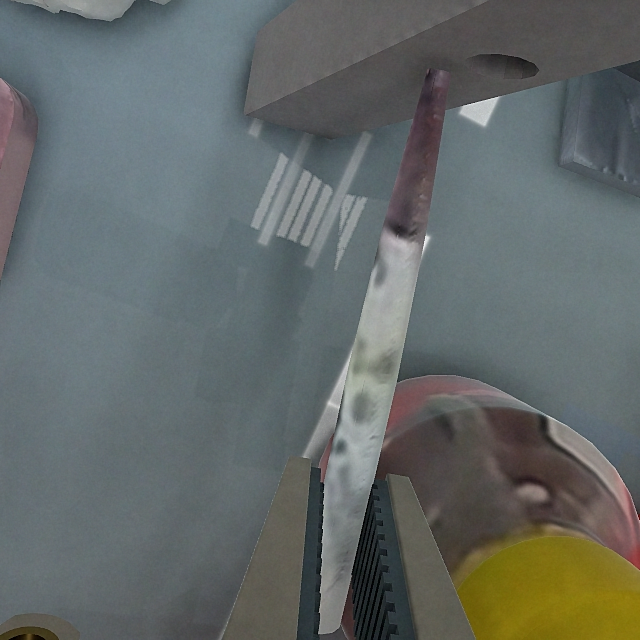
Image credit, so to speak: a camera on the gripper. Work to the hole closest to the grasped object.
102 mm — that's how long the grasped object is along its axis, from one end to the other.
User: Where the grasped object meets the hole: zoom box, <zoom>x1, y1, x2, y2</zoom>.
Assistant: <zoom>310, 0, 610, 300</zoom>
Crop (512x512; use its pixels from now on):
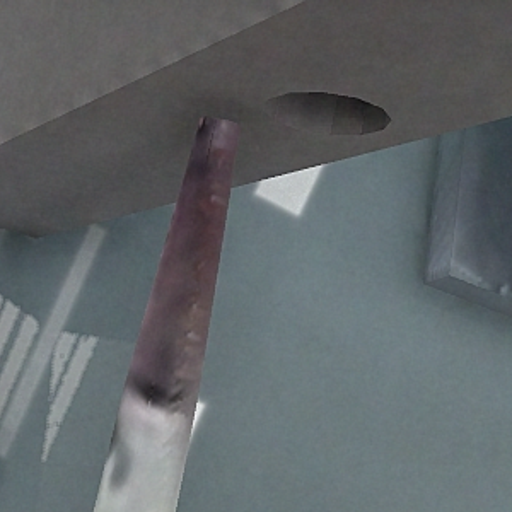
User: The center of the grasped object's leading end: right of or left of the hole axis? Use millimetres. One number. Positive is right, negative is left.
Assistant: -9.2
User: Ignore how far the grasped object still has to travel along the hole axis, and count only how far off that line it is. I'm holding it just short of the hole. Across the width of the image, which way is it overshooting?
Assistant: To the left.
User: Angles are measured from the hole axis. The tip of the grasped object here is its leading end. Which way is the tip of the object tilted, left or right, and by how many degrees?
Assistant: Right, 2 degrees
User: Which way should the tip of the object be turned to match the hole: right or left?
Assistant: Left
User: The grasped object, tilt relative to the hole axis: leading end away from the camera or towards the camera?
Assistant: Towards
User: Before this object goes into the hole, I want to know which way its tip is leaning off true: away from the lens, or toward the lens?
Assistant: Toward the lens
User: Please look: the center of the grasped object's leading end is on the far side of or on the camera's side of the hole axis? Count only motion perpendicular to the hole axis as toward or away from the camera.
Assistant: Far side
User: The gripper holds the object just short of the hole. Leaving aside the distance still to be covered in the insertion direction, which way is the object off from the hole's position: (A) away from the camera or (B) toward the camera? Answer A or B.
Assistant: A
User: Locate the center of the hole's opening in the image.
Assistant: (326, 114)
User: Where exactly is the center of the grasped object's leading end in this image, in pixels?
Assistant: (220, 122)
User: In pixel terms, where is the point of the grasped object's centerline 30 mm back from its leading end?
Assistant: (150, 438)
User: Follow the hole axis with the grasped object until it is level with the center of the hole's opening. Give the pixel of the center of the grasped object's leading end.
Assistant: (223, 107)
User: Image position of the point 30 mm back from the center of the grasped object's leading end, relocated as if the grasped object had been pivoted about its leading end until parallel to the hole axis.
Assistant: (159, 441)
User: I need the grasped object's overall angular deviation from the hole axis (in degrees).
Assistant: 9°
